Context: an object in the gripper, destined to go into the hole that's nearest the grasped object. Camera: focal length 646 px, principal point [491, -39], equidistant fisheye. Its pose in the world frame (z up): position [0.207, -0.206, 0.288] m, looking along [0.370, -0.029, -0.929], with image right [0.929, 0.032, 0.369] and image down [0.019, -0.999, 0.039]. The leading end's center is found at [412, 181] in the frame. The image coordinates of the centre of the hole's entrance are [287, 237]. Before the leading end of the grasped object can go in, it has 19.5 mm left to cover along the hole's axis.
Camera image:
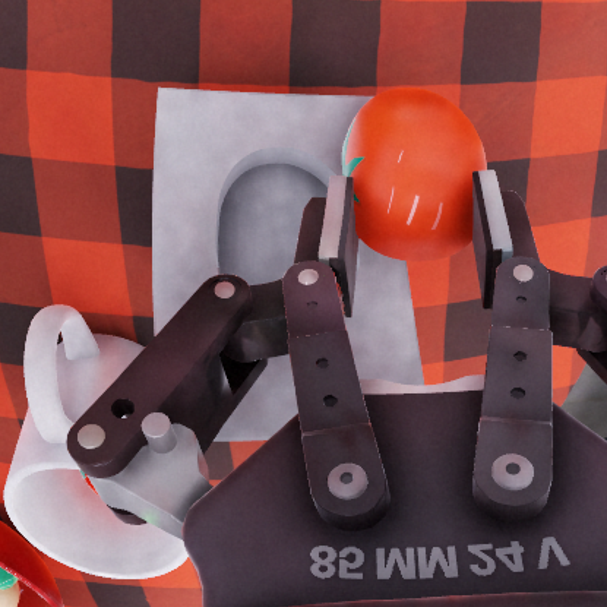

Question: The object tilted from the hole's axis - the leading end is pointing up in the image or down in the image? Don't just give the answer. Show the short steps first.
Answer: Leading end at [412, 181]
20 mm back along its center line: [422, 138]
If it were straight, that would be at [429, 161]
The difference has a component of 23.1 px up in the image
At about 3.19 px/mm, that's 23.1 / 3.19 = 7.2 mm
Its back end leans asin(7.2 / 20) = 21° that way, so its leading end points down in the image
So: down

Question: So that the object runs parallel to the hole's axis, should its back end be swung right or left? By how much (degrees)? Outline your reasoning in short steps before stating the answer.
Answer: Leading end at [412, 181]
20 mm back along its center line: [422, 138]
If it were straight, that would be at [429, 161]
The difference has a component of 6.2 px left
At about 3.38 px/mm, that's 6.2 / 3.38 = 1.8 mm
Its back end leans asin(1.8 / 20) = 5° that way, so its leading end points right
So: right, 5 degrees

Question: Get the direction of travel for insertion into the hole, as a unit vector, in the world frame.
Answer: [-0.04, -0.61, -0.79]

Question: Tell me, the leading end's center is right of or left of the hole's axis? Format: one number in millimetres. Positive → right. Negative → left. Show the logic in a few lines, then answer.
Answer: Leading end at [412, 181], hole at [287, 237]
Gap along the axis ≈ 19.5 mm
Pushed straight in, it lands at [398, 197]
Its miss has a component of 106.9 px right
Scale that way ≈ 3.03 px/mm
Offset = 106.9 / 3.03 = 35.3 mm
So: +35.3

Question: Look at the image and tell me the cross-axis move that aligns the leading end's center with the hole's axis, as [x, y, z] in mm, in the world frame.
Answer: [-38.5, -8.0, 8.1]

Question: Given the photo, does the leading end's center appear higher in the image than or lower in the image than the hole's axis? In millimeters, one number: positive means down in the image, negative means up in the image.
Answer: -19.3

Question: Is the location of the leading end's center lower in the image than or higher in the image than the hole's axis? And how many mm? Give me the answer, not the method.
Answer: higher, 19.3 mm

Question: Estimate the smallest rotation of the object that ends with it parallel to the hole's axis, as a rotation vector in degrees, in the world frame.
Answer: [22, 0, -1]

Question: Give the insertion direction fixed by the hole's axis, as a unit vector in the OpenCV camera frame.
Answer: [-0.35, 0.58, 0.74]
